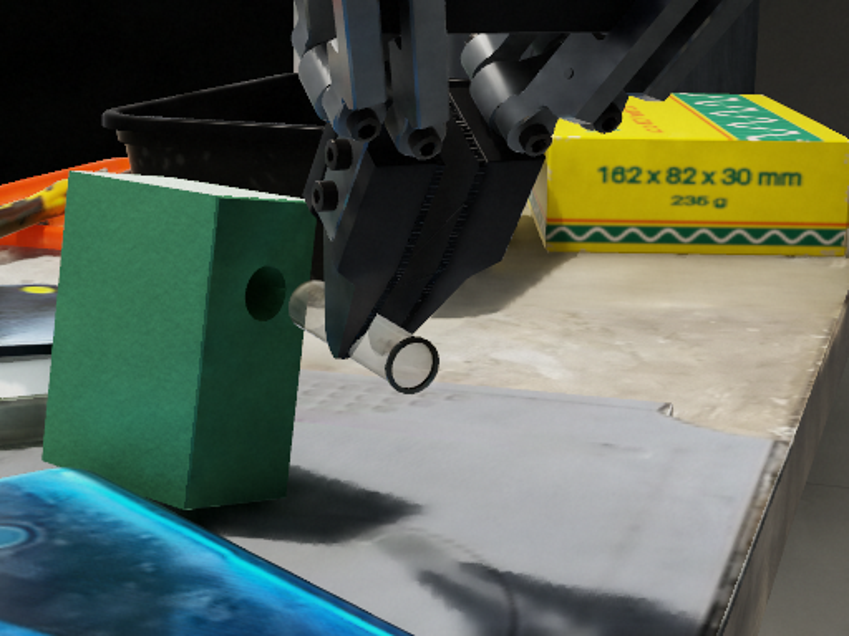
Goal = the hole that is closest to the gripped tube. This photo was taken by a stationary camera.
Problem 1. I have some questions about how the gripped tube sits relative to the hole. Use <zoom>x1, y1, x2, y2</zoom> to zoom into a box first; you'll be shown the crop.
<zoom>140, 80, 480, 420</zoom>
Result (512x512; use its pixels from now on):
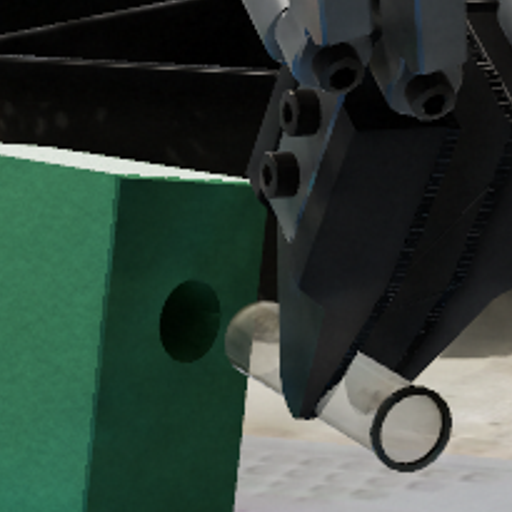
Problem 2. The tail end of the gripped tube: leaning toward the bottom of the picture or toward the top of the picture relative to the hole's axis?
Down
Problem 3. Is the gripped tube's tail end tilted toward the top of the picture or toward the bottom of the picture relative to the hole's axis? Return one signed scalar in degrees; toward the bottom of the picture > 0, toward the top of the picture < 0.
9.4
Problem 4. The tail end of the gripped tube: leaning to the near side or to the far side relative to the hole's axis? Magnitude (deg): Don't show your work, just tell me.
17.4° to the near side
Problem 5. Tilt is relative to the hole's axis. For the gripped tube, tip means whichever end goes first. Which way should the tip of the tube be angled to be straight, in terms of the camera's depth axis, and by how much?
Toward the camera, 17.4°
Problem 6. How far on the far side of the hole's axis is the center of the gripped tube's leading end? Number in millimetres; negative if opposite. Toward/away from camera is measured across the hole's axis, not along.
1
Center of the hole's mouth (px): (190, 321)
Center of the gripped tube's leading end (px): (260, 337)
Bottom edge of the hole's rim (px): (181, 362)
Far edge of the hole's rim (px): (219, 327)
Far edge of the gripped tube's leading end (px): (292, 346)
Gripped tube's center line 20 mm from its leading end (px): (325, 377)
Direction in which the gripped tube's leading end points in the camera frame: [-0.48, -0.27, 0.83]
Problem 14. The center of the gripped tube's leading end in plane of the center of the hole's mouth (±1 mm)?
No
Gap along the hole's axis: 13 mm
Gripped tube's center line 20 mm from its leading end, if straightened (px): (366, 360)
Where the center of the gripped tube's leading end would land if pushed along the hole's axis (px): (192, 323)
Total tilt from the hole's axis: 19.7°
